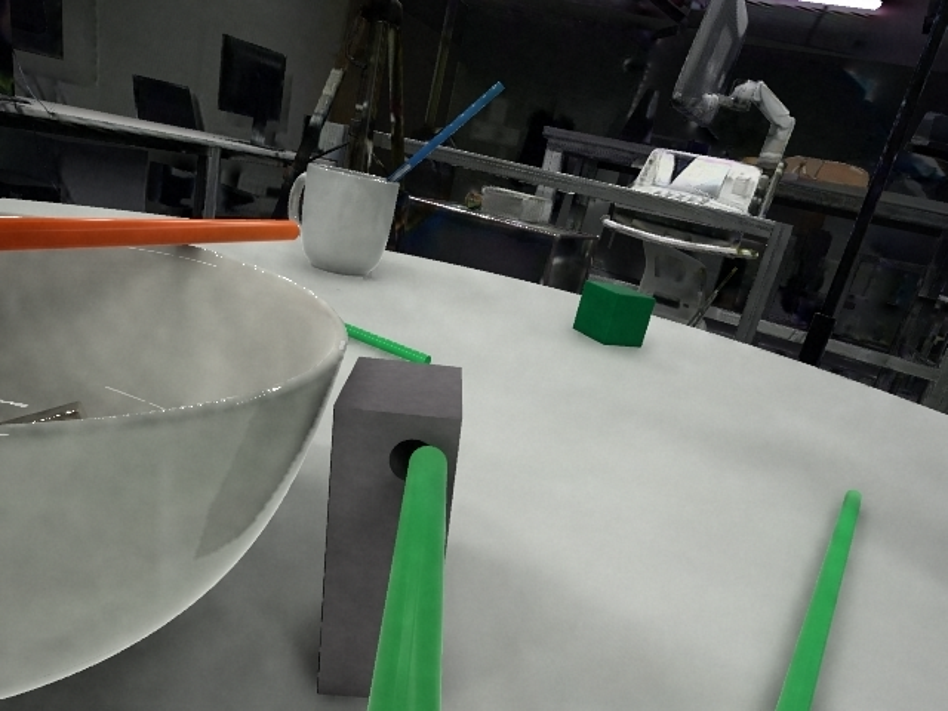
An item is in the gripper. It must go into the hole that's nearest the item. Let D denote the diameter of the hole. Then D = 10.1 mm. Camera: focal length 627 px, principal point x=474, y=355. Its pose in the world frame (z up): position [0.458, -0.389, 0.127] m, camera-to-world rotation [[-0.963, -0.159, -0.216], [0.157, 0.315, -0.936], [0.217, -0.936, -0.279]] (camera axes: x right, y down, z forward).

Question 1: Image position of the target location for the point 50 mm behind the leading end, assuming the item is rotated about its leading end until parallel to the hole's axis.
x=411, y=629
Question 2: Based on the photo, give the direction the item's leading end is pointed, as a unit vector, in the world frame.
[-0.14, -0.99, -0.05]
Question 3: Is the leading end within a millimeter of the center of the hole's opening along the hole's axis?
Yes
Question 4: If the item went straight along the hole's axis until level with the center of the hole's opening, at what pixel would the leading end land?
x=428, y=462
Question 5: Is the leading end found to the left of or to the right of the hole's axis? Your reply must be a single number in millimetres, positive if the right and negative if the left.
+3
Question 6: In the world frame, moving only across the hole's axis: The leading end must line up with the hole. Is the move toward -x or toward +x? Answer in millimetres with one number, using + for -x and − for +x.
-3
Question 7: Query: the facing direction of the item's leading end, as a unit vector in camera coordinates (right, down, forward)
[-0.03, -0.25, 0.97]
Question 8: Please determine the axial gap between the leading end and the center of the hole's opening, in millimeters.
1 mm
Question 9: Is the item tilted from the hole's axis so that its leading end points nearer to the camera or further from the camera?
Further
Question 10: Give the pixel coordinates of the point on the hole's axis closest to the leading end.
x=412, y=462
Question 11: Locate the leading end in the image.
x=428, y=463
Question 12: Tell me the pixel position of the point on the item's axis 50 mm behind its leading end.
x=414, y=614
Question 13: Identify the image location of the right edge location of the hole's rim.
x=436, y=463
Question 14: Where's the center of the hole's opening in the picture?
x=412, y=461
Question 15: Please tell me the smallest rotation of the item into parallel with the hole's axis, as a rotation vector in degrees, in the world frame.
[-3, 0, 0]
